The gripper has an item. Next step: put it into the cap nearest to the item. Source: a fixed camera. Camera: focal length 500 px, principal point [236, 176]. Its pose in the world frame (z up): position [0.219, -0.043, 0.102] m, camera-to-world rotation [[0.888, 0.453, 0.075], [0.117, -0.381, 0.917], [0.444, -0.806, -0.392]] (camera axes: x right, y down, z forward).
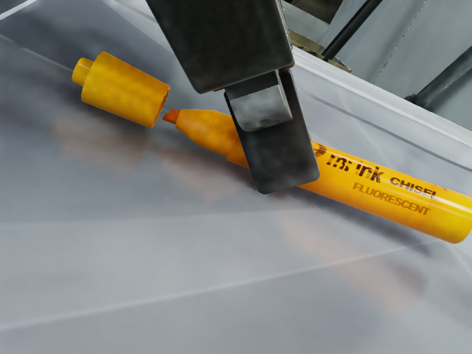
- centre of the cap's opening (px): [161, 107]
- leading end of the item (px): [164, 114]
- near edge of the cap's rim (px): [159, 106]
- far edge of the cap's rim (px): [162, 108]
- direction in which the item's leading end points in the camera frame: [-0.94, -0.33, -0.08]
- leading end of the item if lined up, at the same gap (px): [165, 109]
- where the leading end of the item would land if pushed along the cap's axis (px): [160, 112]
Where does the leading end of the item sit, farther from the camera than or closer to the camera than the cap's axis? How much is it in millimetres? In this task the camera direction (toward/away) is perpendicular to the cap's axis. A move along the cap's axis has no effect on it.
Unclear from this view: probably between 8.0 mm closer and 13.0 mm farther. I'd look again from closer, or from another side.
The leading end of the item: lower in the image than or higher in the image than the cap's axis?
lower
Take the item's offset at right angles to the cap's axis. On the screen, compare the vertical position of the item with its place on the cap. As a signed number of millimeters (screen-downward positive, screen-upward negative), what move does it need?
-1.7 mm
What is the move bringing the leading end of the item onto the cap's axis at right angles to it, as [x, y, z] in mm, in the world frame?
[0.2, -4.3, 3.4]
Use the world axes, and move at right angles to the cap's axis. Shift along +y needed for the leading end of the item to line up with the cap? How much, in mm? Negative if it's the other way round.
-4.3
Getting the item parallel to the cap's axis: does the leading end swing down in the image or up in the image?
up
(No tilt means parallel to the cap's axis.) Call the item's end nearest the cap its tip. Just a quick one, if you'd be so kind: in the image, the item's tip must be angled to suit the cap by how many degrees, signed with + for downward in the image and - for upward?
-5°
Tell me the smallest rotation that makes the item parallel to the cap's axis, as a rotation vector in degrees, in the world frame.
[0, 5, 0]
